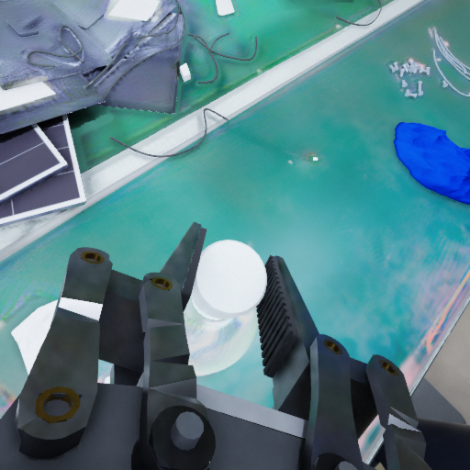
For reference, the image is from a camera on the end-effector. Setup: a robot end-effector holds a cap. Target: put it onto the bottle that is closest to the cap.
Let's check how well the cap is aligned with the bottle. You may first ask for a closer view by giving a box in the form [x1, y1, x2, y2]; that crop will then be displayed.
[120, 220, 280, 380]
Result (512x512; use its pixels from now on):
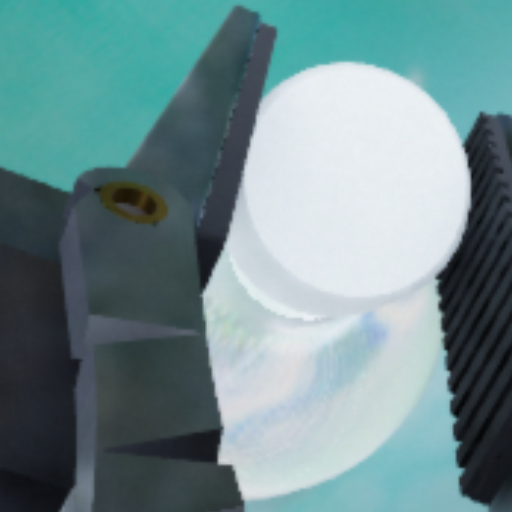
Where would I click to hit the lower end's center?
(330, 198)
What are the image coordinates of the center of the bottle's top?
(307, 238)
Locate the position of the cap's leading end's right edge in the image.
(439, 205)
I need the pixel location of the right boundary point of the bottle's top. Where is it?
(386, 242)
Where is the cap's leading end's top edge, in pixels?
(335, 87)
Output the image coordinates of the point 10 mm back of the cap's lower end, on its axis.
(346, 187)
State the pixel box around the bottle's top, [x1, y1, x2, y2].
[228, 163, 385, 319]
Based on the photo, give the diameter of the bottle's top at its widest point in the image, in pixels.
159 px
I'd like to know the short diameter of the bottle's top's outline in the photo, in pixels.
154 px
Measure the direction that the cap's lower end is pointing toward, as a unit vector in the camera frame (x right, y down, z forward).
[-0.26, 0.29, 0.92]
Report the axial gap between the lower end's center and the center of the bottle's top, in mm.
38 mm
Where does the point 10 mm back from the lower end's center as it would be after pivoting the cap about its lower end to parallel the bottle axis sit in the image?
(338, 178)
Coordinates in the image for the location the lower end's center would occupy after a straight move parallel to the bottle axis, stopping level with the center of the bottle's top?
(305, 255)
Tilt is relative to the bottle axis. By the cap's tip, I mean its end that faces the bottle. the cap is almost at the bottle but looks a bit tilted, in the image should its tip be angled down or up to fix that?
its tip should be angled down.
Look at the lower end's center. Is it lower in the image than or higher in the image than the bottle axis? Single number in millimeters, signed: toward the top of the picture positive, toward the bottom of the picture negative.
-3
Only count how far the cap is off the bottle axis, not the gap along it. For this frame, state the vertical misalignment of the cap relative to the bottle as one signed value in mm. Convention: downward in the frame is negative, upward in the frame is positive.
-3 mm
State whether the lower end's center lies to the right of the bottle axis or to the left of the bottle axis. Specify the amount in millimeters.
0 mm
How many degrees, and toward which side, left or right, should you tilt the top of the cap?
6 degrees, left
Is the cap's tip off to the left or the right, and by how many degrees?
The left, 6°
